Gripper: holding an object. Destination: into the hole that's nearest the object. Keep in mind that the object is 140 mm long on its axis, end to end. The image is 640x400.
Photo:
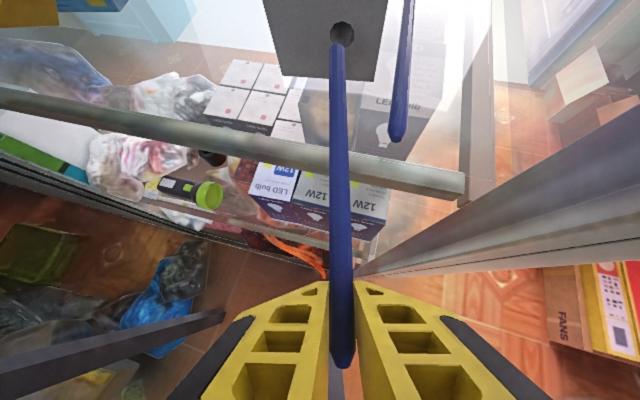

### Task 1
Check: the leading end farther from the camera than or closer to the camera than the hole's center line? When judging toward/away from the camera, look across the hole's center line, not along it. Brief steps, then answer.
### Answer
Leading end at [336, 50], hole at [342, 35]
Gap along the axis ≈ 20.0 mm
Pushed straight in, it lands at [342, 24]
Its miss has a component of 10.4 px closer to the camera
Scale that way ≈ 2.01 px/mm
Offset = 10.4 / 2.01 = 5.2 mm
Answer: Closer
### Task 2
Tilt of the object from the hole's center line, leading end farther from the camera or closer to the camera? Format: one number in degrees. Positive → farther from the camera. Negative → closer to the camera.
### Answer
-9
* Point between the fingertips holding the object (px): [340, 291]
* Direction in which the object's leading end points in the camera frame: [0.00, -0.99, 0.17]
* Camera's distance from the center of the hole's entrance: 15.0 cm
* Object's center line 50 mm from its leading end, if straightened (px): [317, 132]
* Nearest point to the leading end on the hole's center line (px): [336, 60]
